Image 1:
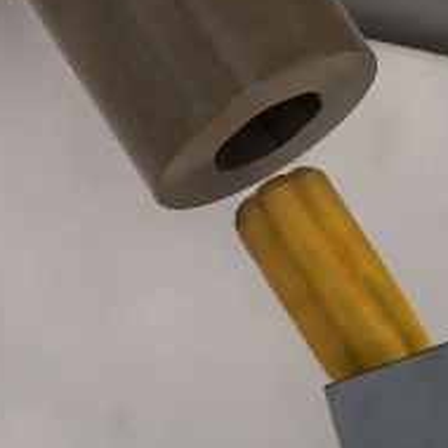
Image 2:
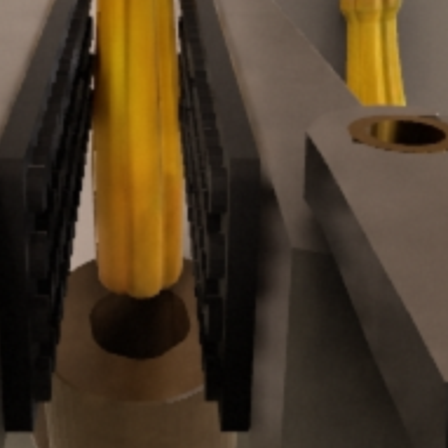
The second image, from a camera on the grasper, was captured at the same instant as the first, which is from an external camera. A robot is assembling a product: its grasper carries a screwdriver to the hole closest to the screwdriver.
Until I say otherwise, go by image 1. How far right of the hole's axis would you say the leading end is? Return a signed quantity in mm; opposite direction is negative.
-3.4

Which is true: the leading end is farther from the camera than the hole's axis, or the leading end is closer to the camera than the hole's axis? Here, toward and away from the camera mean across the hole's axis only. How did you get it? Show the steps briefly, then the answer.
Image 1: leading end at (271,189), hole at (268,131)
Image 2: leading end at (138,275), hole at (139,320)
Let g be the gap along the axis, d the offset away from image 1's camera, and s the offset to the right in image 1
s ≈ -3.4 mm
In image 1 it looks 5.8 mm out along the axis: 0.95 g + 0.31 d = 5.8
In image 2 it looks 0.1 mm across the axis (right is positive): -0.96 d - 0.28 s = 0.1
Solving: g = 5.8 mm, d = 0.9 mm
So: farther

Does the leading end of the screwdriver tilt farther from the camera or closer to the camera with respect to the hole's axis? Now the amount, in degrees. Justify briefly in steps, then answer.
If it were straight, the screwdriver would be seen about 73° from end-on
It's seen about 73° from end-on
Its back end leans 73 - 73 = 0°
So: 0°
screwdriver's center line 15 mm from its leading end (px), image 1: (339,294)
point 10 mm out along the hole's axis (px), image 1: (314,200)
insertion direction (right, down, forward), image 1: [-0.54, -0.79, 0.29]
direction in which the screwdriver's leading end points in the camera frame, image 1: [-0.53, -0.80, 0.29]
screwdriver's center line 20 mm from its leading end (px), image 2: (137,169)
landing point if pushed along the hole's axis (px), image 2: (139,303)
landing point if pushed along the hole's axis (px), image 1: (245,150)
